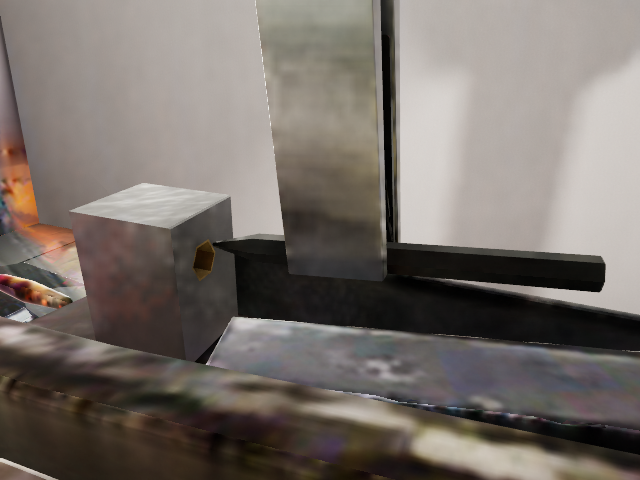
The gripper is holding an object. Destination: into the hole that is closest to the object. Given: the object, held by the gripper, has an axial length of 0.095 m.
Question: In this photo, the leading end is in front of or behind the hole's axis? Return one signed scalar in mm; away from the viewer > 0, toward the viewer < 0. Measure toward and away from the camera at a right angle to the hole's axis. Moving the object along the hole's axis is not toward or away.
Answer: +1.7

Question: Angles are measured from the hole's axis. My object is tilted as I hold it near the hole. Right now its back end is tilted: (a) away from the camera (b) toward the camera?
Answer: b

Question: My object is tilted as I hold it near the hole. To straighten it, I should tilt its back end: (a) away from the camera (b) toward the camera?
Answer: a

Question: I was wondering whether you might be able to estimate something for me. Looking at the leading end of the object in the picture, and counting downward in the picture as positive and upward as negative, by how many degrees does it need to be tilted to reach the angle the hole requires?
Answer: -5°

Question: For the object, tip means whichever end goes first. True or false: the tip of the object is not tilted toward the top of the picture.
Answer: True

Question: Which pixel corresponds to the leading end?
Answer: [213, 244]

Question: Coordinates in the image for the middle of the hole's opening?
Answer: [204, 260]

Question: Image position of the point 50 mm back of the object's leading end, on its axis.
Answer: [388, 257]

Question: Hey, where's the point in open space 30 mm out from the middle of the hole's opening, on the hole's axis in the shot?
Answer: [303, 279]

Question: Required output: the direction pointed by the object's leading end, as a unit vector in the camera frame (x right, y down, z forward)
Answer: [-0.94, -0.06, 0.34]

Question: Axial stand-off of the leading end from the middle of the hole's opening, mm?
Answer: 0.8 mm

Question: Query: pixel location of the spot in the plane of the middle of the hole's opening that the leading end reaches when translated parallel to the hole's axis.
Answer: [210, 243]
